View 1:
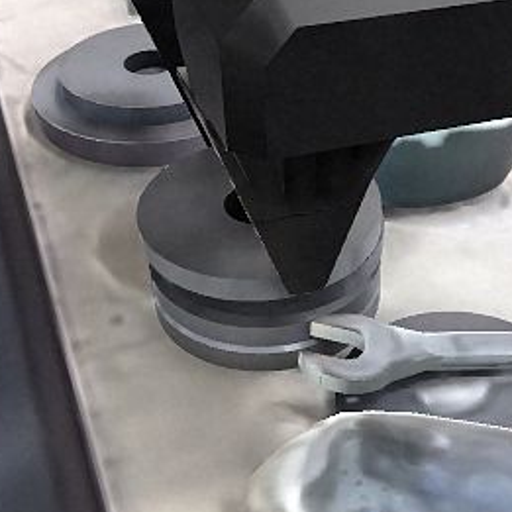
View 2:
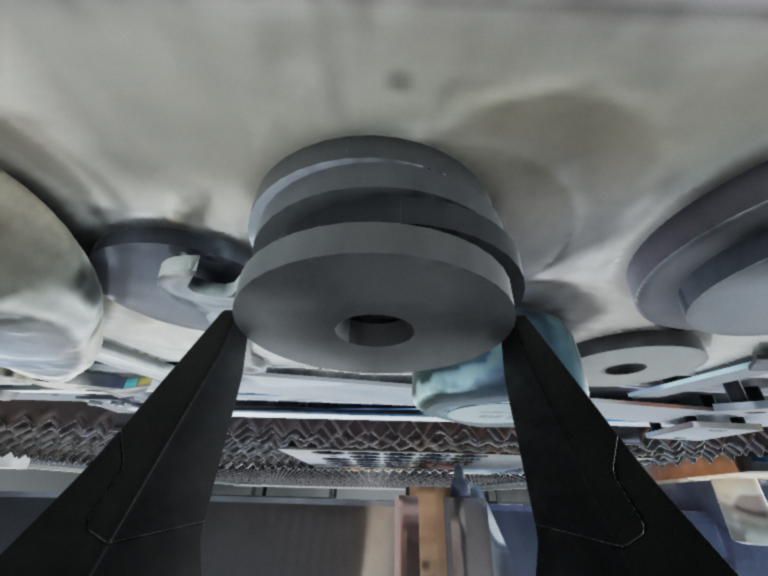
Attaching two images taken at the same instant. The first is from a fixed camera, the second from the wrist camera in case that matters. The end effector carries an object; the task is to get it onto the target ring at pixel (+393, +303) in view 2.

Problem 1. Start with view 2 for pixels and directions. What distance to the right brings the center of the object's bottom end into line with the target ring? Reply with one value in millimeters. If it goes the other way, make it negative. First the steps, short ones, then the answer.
Leading end at [375, 307], target ring at [393, 303]
Gap along the axis ≈ 3.2 mm
Pushed straight on, it lands at [375, 297]
Its miss has a component of 17.8 px to the left
Scale that way ≈ 3.4 px/mm
Offset = 17.8 / 3.4 = 5.2 mm
Final answer: 5.2
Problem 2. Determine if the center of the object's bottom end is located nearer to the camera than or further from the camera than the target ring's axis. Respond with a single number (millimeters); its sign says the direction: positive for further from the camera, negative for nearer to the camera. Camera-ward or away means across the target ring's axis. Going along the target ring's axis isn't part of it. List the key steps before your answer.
View 2: leading end at [375, 307], target ring at [393, 303]
View 1: leading end at [261, 223], target ring at [267, 220]
Let g be the gap along the axis, d the offset away from view 2's camera, and s the offset to the right in view 2
s ≈ -5.2 mm
In view 2 it looks 1.2 mm out along the axis: 0.89 g + 0.46 d + 0.01 s = 1.2
In view 1 it looks -1.9 mm across the axis (right is positive): 0.96 d - 0.28 s = -1.9
Solving: g = 3.2 mm, d = -3.5 mm
Final answer: -3.5
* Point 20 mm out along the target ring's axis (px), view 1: [263, 164]
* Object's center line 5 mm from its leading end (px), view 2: [375, 323]
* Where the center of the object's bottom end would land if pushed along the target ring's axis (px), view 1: [262, 232]
